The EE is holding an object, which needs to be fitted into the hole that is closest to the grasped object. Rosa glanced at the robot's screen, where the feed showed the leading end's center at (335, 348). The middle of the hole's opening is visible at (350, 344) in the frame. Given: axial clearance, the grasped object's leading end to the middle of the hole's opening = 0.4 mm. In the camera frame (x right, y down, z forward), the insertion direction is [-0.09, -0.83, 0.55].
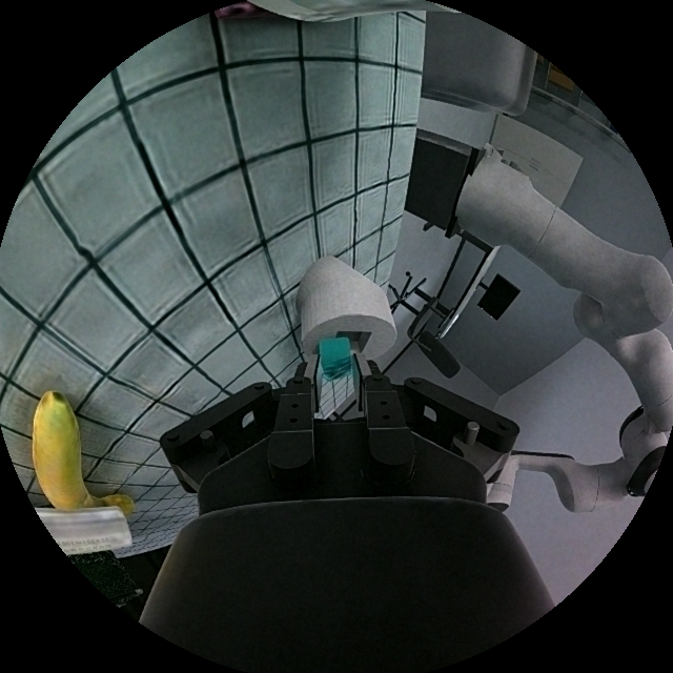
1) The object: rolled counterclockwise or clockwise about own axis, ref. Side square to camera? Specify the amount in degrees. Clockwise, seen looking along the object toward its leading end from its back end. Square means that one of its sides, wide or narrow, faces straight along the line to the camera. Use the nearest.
3.5° counterclockwise
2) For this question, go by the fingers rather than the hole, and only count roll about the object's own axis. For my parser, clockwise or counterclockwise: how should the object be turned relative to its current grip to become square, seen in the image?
clockwise
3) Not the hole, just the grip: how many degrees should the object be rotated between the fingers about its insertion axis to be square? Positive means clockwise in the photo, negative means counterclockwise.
5.3°
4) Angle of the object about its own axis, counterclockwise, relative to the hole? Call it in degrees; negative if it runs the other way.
15.7
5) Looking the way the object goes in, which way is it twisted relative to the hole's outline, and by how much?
Counterclockwise, 15.7°
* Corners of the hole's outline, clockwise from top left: (337, 331), (372, 331), (360, 355), (330, 355)
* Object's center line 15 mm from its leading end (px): (337, 367)
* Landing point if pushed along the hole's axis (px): (335, 348)
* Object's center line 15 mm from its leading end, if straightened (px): (337, 367)
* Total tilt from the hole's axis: 1.4°
